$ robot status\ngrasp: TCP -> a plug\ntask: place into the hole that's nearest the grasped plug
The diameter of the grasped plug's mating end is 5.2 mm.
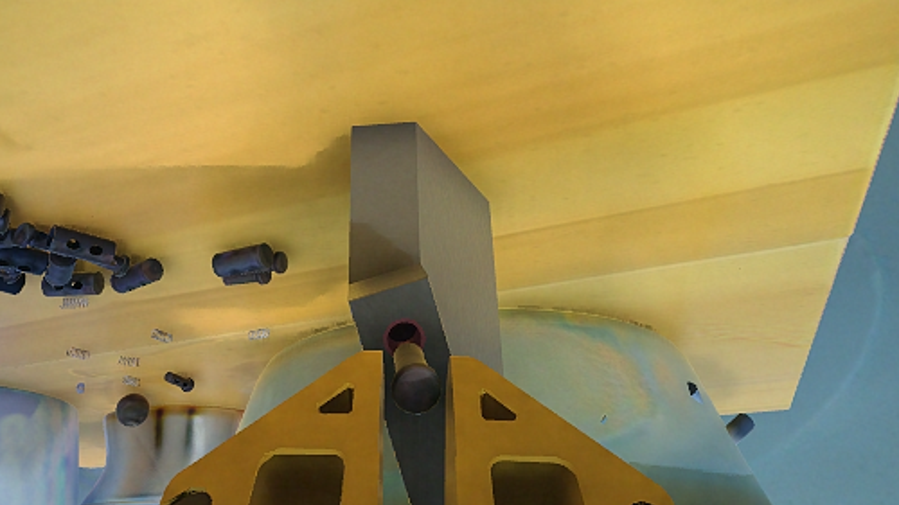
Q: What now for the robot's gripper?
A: It's lined up and straight, so guide it straight in.
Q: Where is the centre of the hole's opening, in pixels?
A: (404, 339)
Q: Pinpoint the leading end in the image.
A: (408, 356)
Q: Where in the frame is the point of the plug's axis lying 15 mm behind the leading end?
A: (415, 386)
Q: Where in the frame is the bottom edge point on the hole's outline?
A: (404, 356)
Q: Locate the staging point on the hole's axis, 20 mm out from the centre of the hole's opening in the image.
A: (412, 370)
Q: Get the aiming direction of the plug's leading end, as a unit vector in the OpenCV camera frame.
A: [-0.06, -0.09, 0.99]
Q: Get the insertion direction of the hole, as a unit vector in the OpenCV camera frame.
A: [-0.05, -0.07, 1.00]
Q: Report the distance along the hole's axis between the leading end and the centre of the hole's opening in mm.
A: Hard to tell from nearly end-on: probably 7 to 21 mm. A side view would help.
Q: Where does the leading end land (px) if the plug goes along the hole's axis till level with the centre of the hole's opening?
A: (403, 338)
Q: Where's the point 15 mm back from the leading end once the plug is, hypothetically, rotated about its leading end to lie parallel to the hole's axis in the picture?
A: (415, 384)
